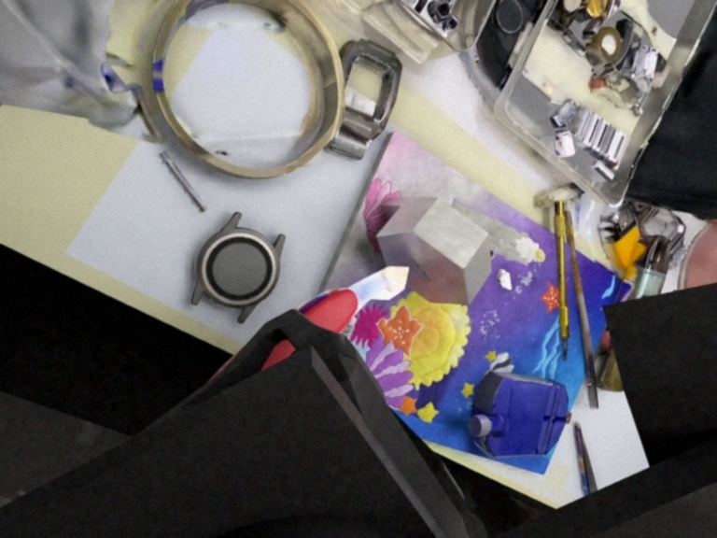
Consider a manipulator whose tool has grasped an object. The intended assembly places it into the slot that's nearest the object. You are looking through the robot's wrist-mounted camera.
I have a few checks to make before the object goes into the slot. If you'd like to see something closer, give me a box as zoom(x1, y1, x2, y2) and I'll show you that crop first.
zoom(300, 220, 480, 400)
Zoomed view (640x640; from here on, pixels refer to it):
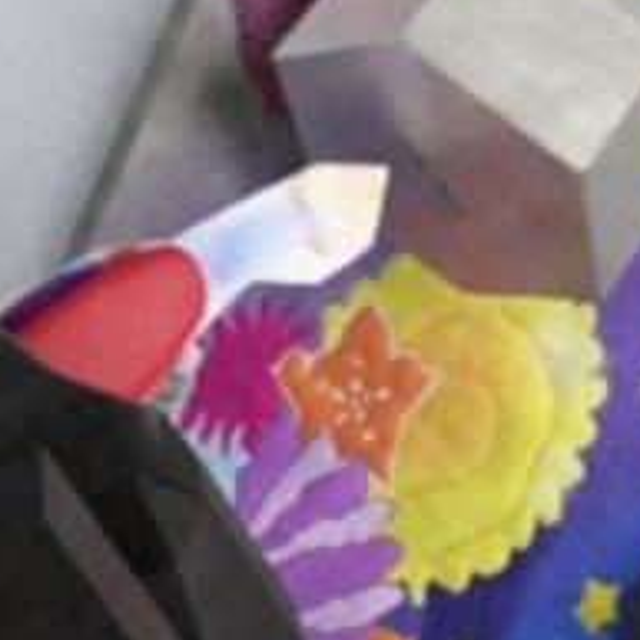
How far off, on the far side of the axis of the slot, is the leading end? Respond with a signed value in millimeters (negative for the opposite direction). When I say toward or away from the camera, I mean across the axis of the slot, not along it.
-2
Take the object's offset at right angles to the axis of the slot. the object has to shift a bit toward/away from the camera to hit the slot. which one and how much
away, 2 mm
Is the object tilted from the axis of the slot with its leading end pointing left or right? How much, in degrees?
right, 13°
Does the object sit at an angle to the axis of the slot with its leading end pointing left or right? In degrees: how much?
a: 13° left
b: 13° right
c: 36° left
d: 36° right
b
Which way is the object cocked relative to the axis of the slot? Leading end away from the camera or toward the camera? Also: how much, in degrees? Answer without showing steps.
away, 2°
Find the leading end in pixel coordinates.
(387, 167)
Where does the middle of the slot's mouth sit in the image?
(433, 178)
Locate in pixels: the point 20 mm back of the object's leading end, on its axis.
(276, 254)
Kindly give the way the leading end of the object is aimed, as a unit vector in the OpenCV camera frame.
[0.74, -0.54, 0.39]
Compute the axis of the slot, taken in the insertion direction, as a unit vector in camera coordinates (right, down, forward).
[0.59, -0.71, 0.39]
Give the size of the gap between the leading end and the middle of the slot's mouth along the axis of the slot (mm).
4 mm
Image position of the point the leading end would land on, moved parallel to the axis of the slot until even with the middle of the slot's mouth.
(404, 145)
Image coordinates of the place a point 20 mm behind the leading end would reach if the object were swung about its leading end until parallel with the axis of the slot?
(300, 281)
